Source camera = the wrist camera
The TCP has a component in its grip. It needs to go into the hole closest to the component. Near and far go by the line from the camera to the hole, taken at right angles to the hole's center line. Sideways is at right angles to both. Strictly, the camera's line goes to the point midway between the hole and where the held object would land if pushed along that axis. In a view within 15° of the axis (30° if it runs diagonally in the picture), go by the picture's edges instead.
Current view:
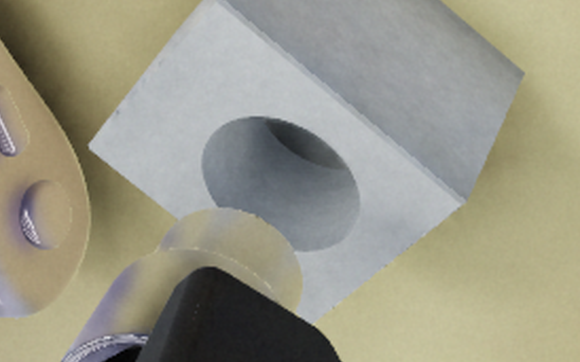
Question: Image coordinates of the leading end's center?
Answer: [230, 273]
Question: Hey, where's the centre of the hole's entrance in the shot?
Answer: [279, 186]
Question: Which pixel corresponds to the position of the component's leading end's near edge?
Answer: [262, 217]
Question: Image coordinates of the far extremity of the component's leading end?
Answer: [199, 325]
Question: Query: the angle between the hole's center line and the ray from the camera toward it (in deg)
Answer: 45.3
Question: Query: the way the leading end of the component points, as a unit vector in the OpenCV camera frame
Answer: [0.22, -0.46, 0.86]
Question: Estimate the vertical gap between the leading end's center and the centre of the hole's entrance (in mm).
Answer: 19.1
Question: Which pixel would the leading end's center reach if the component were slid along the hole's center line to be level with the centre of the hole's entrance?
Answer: [302, 153]
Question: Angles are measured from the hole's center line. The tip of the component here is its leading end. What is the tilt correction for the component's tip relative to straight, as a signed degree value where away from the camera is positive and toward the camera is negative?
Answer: -14.8°
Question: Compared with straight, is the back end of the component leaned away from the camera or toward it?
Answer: Toward the camera
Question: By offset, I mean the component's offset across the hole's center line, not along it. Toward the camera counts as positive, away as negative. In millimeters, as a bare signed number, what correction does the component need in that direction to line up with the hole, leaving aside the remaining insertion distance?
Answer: -5.8
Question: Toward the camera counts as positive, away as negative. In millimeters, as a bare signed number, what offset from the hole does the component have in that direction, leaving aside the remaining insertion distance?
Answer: 5.8
